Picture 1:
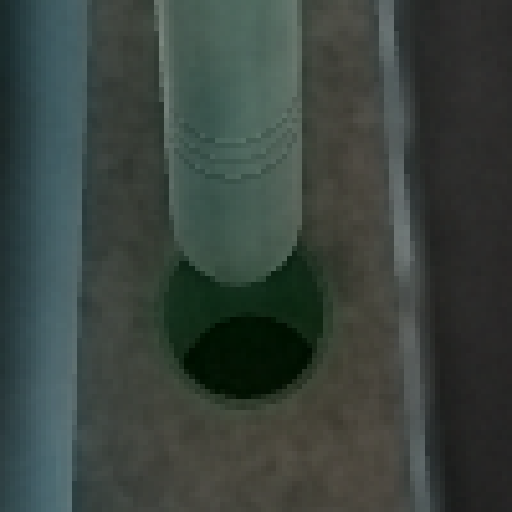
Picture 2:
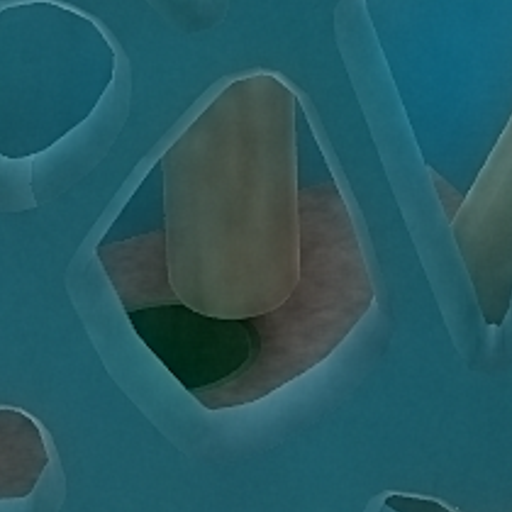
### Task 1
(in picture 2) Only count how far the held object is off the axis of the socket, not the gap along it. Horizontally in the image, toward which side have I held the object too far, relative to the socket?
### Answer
The right.
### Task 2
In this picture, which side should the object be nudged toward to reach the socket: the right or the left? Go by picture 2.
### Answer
It should be nudged toward the left.
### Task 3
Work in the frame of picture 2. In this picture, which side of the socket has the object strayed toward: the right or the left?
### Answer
It has strayed toward the right.
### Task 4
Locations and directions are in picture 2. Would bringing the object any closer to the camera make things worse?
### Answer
No
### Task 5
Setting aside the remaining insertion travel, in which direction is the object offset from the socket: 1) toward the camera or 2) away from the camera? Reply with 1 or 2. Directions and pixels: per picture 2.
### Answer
2
